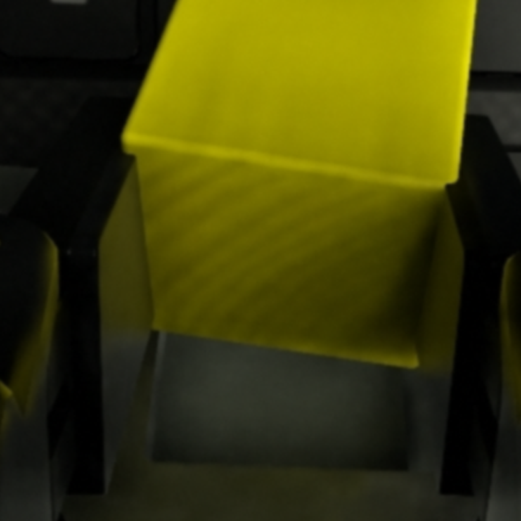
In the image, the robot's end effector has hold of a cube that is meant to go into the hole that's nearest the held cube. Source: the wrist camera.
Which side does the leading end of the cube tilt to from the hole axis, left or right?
Right
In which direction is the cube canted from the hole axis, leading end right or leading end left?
Right
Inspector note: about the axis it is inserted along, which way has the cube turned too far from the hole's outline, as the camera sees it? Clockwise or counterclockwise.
clockwise
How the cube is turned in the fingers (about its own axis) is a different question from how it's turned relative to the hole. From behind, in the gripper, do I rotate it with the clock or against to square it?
against
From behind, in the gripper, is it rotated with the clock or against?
with
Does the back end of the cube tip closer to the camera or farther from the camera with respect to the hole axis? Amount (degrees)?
Closer, 5 deg
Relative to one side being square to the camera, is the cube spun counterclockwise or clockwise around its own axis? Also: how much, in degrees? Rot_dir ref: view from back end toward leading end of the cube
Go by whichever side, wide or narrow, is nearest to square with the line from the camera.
Clockwise, 7 deg
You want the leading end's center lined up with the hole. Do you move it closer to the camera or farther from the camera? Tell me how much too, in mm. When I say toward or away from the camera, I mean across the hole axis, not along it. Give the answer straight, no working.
Closer, 11.7 mm
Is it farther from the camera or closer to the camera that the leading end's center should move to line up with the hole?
Closer
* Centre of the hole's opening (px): (300, 341)
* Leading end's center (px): (306, 241)
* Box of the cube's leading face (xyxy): [144, 130, 442, 372]
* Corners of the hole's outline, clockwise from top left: (172, 226), (423, 247), (448, 473), (142, 462)
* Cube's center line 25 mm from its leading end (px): (317, 79)
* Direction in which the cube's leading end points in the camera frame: [-0.13, 0.65, 0.75]
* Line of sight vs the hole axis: 39 deg
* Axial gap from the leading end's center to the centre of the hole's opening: 3.5 mm
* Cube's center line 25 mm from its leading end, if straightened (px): (337, 67)
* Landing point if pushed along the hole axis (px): (303, 262)
